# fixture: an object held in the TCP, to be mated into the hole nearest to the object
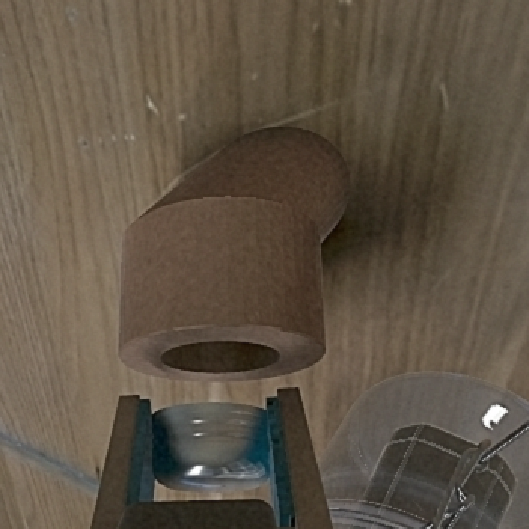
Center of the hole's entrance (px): (219, 358)
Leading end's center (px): (210, 416)
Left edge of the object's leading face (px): (151, 417)
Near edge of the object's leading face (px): (209, 402)
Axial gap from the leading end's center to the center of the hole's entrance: 18.3 mm
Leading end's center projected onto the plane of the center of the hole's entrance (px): (209, 355)
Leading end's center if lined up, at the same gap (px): (220, 418)
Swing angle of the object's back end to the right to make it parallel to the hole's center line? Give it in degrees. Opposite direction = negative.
-0.6
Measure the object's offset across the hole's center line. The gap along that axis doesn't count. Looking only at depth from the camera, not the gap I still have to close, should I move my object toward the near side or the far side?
Toward the far side.
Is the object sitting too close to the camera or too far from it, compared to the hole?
Too close
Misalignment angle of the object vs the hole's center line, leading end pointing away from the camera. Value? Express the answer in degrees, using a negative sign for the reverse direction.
2.0
